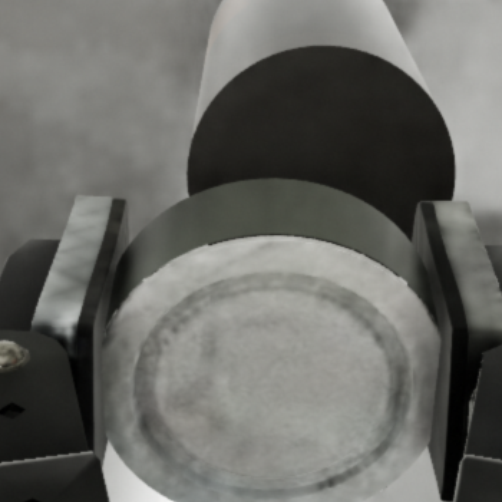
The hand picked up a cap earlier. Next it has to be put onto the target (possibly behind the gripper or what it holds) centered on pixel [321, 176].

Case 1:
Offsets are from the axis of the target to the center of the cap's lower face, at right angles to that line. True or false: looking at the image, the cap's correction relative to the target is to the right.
True
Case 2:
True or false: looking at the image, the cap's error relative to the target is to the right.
False
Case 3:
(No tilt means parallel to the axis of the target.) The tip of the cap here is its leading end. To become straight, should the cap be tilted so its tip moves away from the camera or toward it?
It should be tilted so its tip moves away from the camera.
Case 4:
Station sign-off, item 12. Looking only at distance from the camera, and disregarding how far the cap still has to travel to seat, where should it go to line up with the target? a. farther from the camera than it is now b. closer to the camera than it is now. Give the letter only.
b
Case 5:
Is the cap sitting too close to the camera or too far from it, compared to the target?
Too far
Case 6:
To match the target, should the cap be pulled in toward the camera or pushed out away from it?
Pulled in
